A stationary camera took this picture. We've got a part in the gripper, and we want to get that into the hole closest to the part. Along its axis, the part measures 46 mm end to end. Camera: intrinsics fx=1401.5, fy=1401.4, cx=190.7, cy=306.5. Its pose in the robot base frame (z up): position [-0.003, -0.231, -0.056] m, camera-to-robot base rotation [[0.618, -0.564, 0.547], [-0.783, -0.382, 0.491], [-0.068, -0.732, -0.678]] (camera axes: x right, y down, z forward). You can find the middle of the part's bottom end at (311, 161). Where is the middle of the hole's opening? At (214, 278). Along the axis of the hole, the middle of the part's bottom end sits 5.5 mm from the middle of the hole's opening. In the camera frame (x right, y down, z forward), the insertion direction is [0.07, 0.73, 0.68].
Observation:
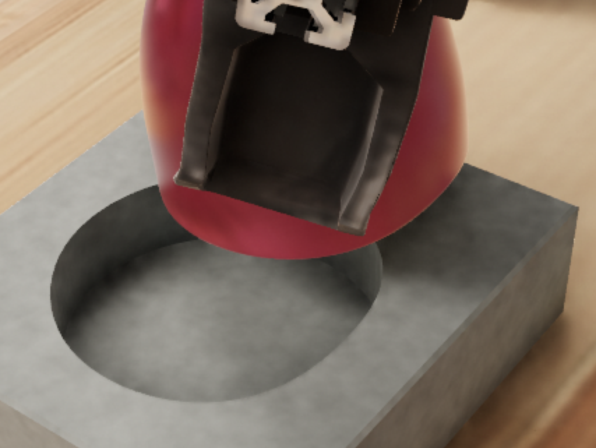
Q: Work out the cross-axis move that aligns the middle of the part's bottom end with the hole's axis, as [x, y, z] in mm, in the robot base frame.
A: [-21.1, 0.5, 0.0]

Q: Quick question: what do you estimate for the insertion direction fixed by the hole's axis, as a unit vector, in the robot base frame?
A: [0.00, 0.00, -1.00]

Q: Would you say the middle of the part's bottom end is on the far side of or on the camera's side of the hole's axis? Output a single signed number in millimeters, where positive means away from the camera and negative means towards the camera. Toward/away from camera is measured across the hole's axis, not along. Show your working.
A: Lower end at (311, 161), hole at (214, 278)
Gap along the axis ≈ 5.5 mm
Pushed straight in, it lands at (311, 194)
Its miss has a component of 79.8 px away from the camera
Scale that way ≈ 4.86 px/mm
Offset = 79.8 / 4.86 = 16.4 mm
Answer: 16.4

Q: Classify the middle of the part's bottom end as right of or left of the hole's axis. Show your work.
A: Lower end at (311, 161), hole at (214, 278)
Gap along the axis ≈ 5.5 mm
Pushed straight in, it lands at (311, 194)
Its miss has a component of 100.4 px right
Scale that way ≈ 7.57 px/mm
Offset = 100.4 / 7.57 = 13.3 mm
Answer: right

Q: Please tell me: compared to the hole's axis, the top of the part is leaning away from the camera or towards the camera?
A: away

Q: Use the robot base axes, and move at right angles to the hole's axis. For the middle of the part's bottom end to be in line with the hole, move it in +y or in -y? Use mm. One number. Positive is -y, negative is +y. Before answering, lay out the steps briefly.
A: Move right ≈ -13.3 mm, along [0.61, -0.79, 0.00]
Move away from the camera ≈ -16.4 mm, along [0.79, 0.61, 0.00]
y: -13.3 × -0.79 + -16.4 × 0.61 = 0.5 mm
Answer: -0.5

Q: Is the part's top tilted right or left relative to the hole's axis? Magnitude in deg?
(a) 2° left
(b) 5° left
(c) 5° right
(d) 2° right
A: b

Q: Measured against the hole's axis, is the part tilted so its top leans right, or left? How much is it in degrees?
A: 5° left
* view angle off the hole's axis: 48°
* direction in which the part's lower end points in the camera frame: [0.15, 0.76, 0.63]
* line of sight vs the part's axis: 56°
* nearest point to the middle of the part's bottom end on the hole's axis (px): (212, 245)
